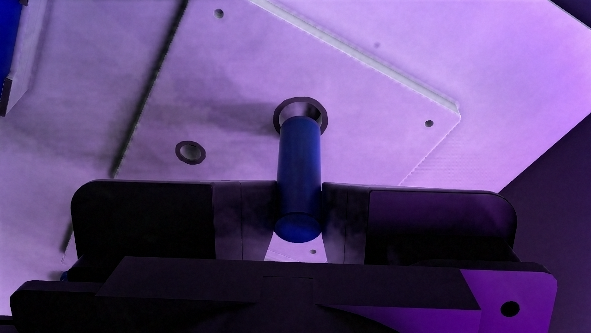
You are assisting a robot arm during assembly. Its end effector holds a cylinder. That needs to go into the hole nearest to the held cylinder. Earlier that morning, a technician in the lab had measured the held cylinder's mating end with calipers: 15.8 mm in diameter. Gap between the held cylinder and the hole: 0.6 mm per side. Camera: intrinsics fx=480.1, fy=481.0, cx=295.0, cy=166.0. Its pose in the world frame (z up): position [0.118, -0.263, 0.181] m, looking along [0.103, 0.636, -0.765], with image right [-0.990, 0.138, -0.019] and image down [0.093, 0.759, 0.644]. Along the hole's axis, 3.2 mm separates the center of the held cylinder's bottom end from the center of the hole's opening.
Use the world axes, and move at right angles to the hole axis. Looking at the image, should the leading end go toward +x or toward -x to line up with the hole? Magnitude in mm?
-x, 0.4 mm

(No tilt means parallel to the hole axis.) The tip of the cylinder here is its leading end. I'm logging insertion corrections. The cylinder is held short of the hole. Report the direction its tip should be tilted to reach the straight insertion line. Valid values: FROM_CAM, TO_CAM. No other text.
FROM_CAM

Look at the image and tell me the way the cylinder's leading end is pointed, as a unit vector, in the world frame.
[-0.01, -0.07, -1.00]

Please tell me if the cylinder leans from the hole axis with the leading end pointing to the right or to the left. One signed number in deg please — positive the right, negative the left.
0.2

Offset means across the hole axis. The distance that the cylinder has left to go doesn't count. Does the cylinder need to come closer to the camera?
Yes.
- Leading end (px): (300, 130)
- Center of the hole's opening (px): (300, 120)
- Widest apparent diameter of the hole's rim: 43 px
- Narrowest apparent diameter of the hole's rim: 36 px
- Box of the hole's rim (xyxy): [278, 101, 322, 137]
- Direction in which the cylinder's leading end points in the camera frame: [0.02, -0.70, 0.72]
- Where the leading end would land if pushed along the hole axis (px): (300, 125)
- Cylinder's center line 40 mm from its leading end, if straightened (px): (299, 201)
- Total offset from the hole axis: 2.8 mm
